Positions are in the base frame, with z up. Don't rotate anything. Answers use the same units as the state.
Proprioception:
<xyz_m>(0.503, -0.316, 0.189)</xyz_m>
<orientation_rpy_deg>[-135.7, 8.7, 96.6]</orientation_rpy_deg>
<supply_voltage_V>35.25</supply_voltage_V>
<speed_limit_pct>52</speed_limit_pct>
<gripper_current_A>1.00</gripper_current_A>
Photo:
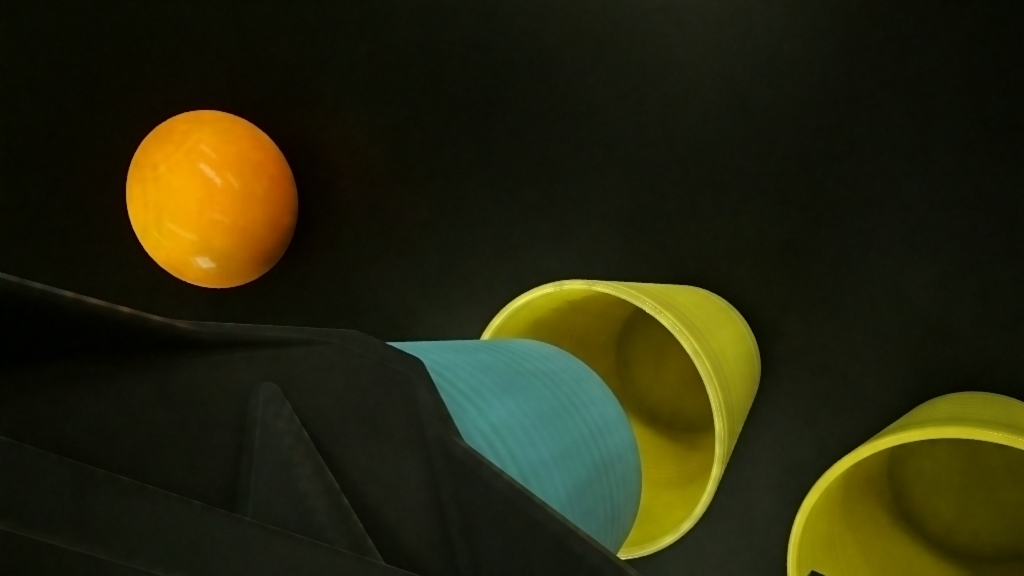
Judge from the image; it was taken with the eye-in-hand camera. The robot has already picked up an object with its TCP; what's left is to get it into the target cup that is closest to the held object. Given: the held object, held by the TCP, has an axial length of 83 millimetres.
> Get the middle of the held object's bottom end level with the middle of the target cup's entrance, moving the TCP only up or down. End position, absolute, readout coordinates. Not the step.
(0.503, -0.316, 0.148)
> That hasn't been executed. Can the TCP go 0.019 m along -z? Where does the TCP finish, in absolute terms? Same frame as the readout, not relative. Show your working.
Now at (0.503, -0.316, 0.189)
Move by (0.000, 0.000, -0.019)
x: 0.503 + 0.000 = 0.503
y: -0.316 + 0.000 = -0.316
z: 0.189 - 0.019 = 0.170
So: (0.503, -0.316, 0.170)
